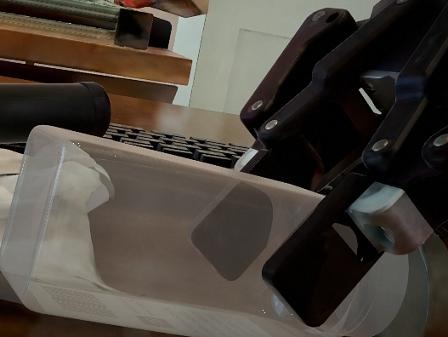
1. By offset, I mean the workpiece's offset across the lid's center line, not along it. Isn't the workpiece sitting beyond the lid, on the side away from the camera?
Yes
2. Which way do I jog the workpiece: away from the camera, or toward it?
toward
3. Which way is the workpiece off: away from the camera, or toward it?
away
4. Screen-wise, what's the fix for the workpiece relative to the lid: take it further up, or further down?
Take it further down on the screen.
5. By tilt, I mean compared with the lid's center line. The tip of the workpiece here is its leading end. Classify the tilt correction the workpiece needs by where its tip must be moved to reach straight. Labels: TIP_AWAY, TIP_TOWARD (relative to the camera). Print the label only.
TIP_TOWARD
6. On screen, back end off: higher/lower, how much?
Higher, 6°
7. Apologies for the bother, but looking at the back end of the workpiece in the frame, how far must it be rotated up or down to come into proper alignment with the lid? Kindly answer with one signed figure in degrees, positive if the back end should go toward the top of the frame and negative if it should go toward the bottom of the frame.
-6°
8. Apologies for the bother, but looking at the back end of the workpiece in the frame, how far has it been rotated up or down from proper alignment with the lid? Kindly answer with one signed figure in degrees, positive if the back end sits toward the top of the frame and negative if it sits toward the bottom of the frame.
+6°
